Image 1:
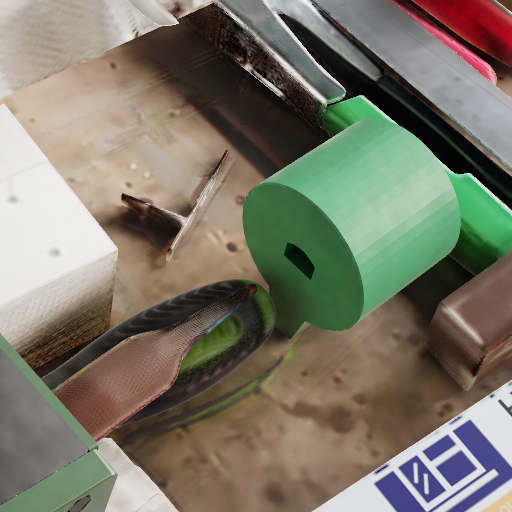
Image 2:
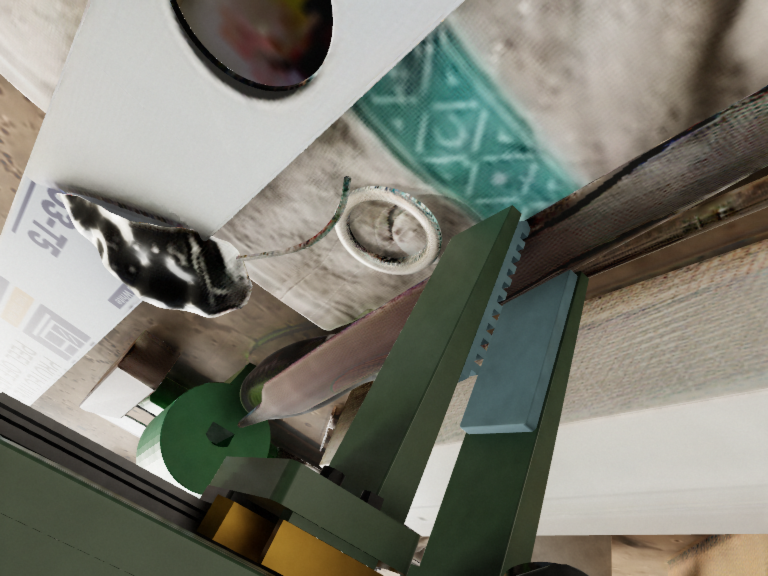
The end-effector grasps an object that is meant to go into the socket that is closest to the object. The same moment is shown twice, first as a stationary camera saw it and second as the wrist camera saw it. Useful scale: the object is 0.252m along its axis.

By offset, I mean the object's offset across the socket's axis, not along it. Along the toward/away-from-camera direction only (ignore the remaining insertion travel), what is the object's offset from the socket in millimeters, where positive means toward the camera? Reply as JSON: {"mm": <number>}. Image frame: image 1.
{"mm": -5}

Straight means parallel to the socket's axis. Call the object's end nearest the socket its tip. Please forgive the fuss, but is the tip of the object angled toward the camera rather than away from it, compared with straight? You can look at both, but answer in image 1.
Yes

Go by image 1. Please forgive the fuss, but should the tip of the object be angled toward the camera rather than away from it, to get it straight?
No
